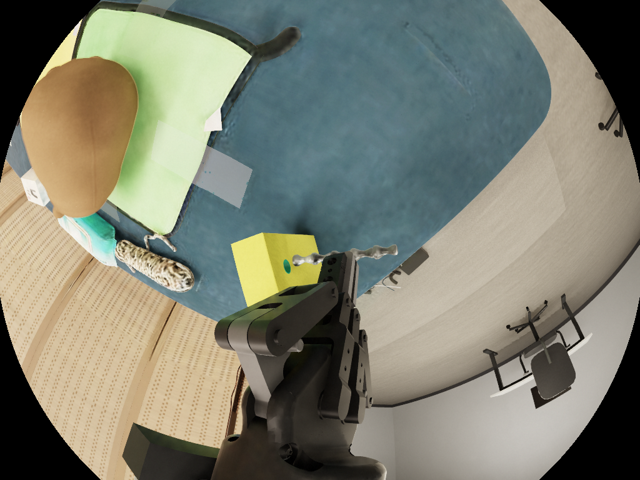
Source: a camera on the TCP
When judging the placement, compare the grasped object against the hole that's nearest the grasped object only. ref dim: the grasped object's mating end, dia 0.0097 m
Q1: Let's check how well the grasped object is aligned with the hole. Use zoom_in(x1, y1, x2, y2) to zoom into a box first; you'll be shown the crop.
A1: zoom_in(240, 200, 340, 300)
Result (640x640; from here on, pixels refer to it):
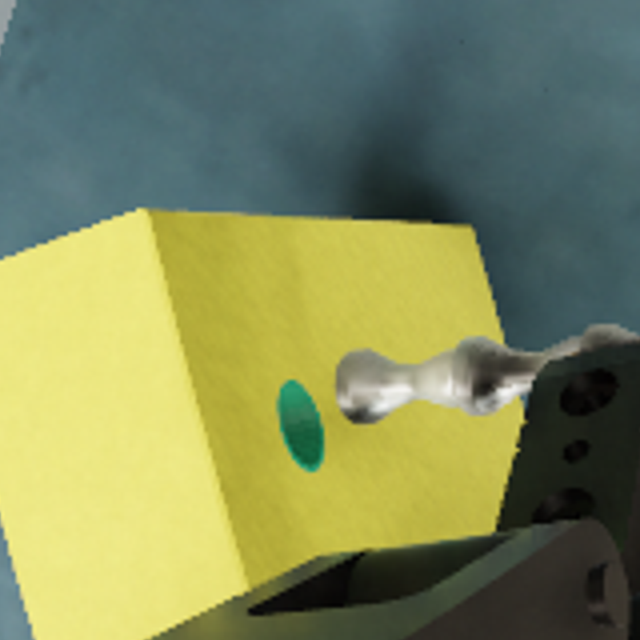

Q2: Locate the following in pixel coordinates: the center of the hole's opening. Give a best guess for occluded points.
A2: (301, 426)

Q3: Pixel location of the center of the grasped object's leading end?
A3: (354, 388)

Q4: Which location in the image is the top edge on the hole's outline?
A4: (290, 385)

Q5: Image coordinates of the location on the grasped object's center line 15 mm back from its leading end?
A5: (452, 378)

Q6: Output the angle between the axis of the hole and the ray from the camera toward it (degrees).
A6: 64 degrees

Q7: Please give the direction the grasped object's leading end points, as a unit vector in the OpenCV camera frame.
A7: [-0.87, 0.13, 0.48]

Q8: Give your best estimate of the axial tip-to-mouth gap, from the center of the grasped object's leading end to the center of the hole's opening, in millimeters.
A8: 7.4 mm

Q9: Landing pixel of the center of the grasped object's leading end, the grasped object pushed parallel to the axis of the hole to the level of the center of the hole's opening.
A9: (305, 401)

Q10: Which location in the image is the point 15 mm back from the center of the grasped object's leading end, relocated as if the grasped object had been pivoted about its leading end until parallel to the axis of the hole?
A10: (459, 358)

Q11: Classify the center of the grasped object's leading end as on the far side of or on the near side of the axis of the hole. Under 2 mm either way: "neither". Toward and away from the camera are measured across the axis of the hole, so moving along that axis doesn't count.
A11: far side

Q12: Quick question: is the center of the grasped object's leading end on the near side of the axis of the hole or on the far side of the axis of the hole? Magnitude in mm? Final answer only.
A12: far side, 2.9 mm

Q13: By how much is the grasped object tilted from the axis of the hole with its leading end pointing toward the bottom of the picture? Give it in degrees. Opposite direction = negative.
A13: -8

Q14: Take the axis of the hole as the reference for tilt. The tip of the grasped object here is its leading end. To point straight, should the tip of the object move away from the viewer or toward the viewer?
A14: toward

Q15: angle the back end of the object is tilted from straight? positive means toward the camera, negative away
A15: +12°
